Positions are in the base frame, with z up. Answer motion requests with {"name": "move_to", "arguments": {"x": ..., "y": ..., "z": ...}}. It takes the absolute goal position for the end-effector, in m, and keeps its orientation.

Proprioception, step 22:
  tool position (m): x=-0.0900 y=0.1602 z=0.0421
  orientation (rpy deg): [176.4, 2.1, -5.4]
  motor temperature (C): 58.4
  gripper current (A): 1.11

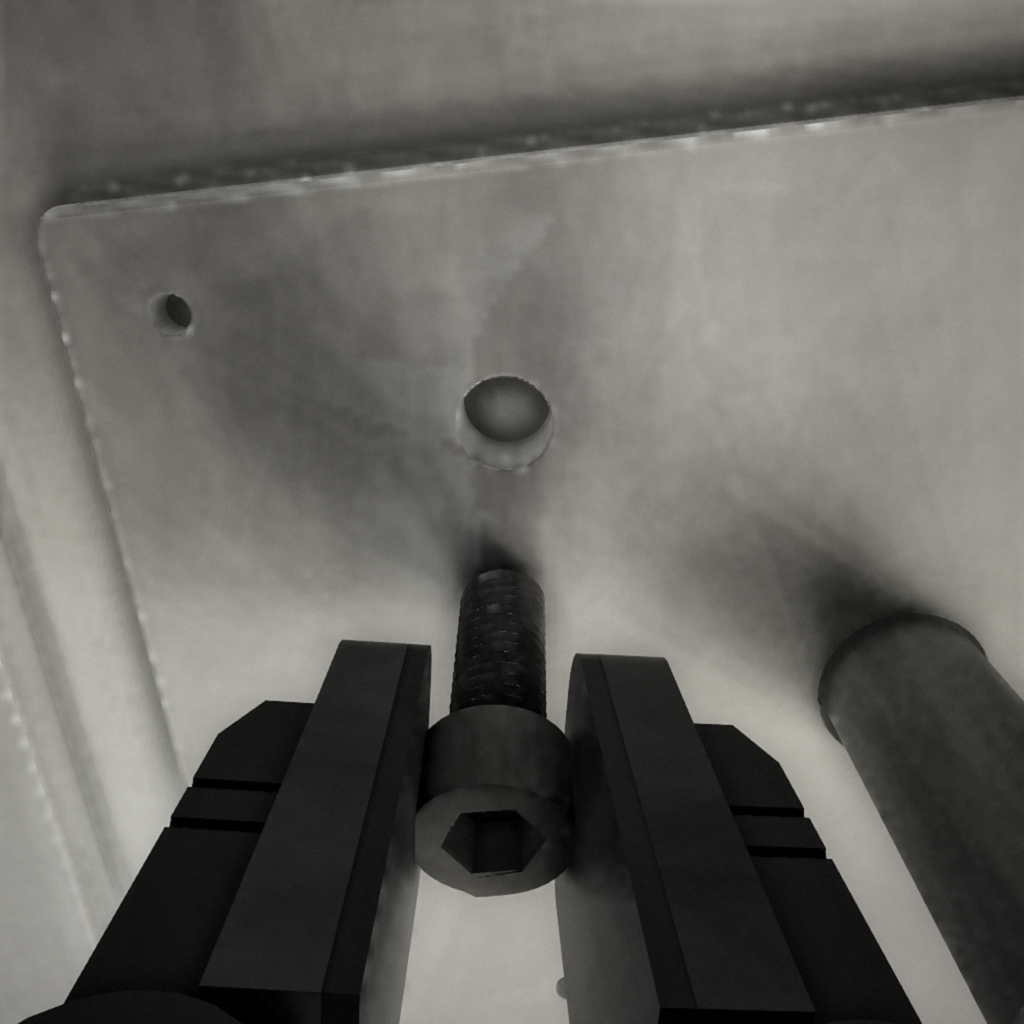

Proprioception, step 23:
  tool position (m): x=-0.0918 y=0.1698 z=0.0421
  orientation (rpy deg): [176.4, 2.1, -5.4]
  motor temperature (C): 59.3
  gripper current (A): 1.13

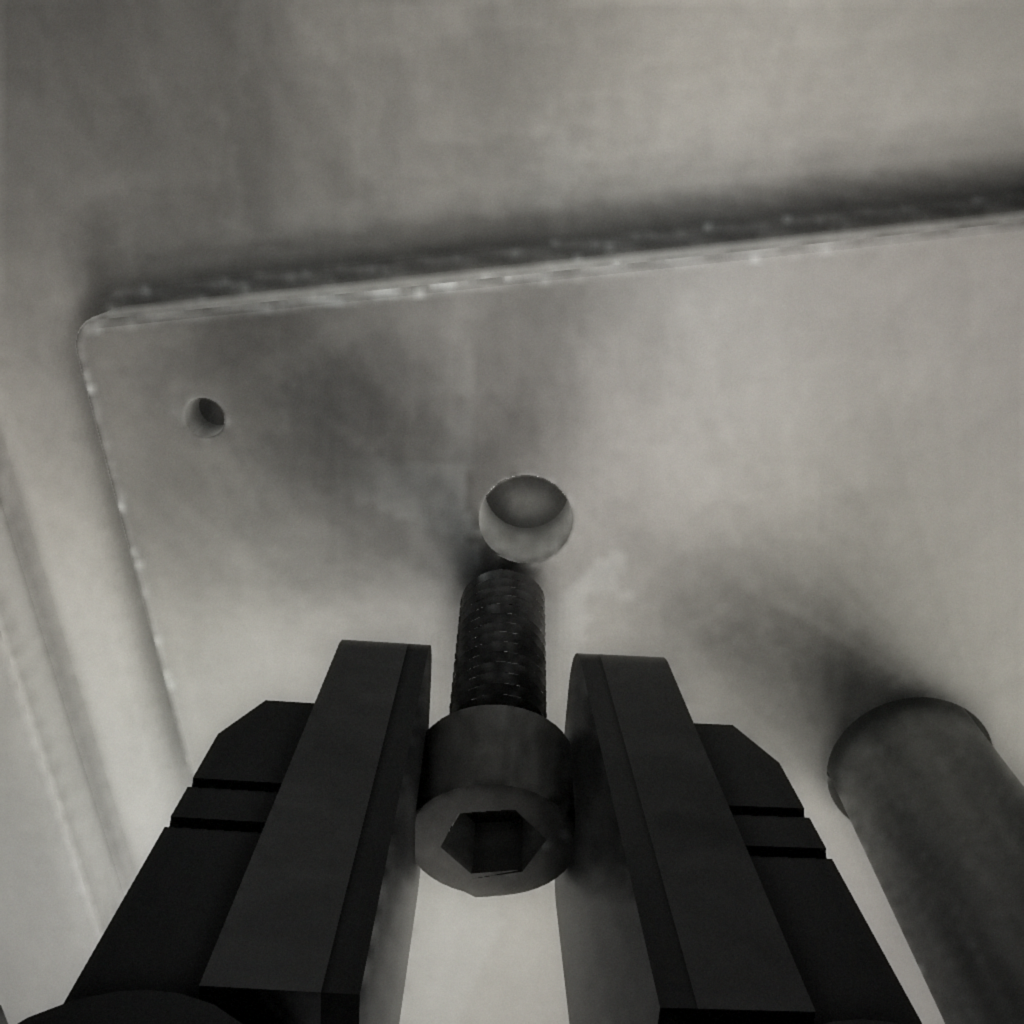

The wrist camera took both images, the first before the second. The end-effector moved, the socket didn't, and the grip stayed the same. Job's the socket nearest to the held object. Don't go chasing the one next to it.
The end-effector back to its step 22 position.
{"name": "move_to", "arguments": {"x": -0.0900, "y": 0.1602, "z": 0.0421}}
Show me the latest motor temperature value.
59.3 C
